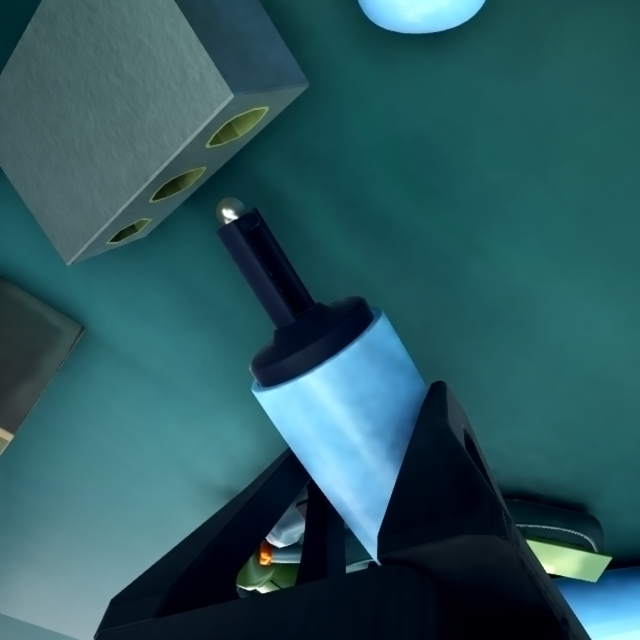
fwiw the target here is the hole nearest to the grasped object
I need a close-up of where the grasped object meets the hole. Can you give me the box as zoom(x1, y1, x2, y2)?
zoom(100, 70, 360, 330)
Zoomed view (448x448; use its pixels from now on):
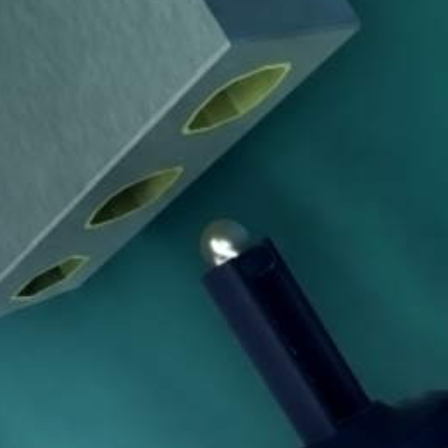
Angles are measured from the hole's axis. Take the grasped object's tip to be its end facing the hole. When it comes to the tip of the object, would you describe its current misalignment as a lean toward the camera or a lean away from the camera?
Toward
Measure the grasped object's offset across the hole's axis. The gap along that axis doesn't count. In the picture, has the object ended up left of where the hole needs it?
No
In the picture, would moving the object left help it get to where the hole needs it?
Yes
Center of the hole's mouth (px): (134,197)
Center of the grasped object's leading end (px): (212,222)
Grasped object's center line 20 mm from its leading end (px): (285,340)
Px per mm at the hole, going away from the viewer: 1.7
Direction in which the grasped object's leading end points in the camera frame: [-0.52, -0.84, -0.19]
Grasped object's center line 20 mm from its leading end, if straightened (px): (287,340)
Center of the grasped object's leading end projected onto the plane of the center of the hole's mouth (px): (180,173)
